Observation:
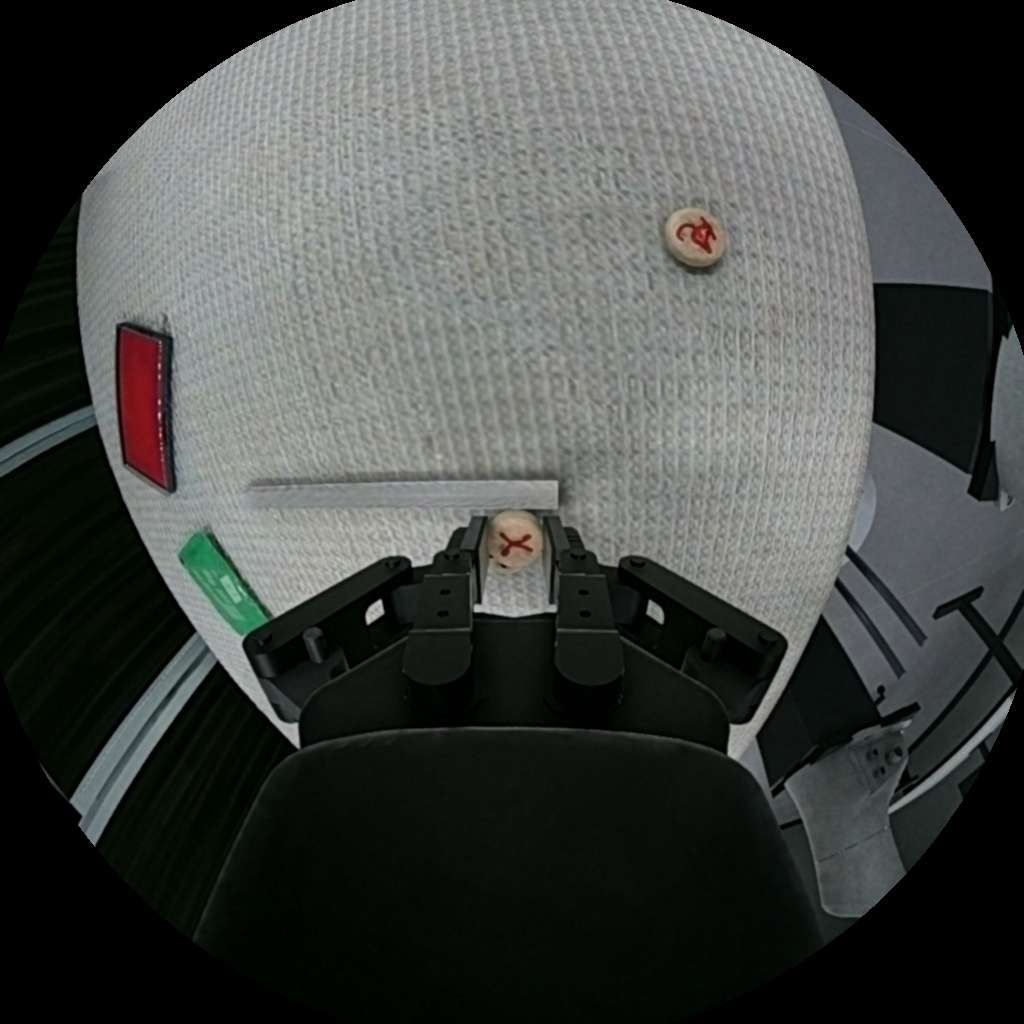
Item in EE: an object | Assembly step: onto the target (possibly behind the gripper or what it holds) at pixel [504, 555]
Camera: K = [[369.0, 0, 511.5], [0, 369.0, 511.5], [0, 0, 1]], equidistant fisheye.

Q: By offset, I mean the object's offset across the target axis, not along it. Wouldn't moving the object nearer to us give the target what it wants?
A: No
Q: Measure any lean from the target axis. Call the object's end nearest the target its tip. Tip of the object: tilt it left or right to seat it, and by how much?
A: Right by 5°
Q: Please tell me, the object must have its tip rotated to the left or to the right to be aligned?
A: To the right.
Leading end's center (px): (515, 532)
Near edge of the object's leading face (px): (521, 508)
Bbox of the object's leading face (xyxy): [489, 507, 542, 555]
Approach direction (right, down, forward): [0.12, -0.46, 0.88]
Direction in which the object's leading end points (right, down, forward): [0.01, -0.39, 0.92]
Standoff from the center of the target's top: 4.7 mm
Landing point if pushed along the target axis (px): (516, 527)
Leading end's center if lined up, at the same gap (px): (502, 560)
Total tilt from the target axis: 8 degrees
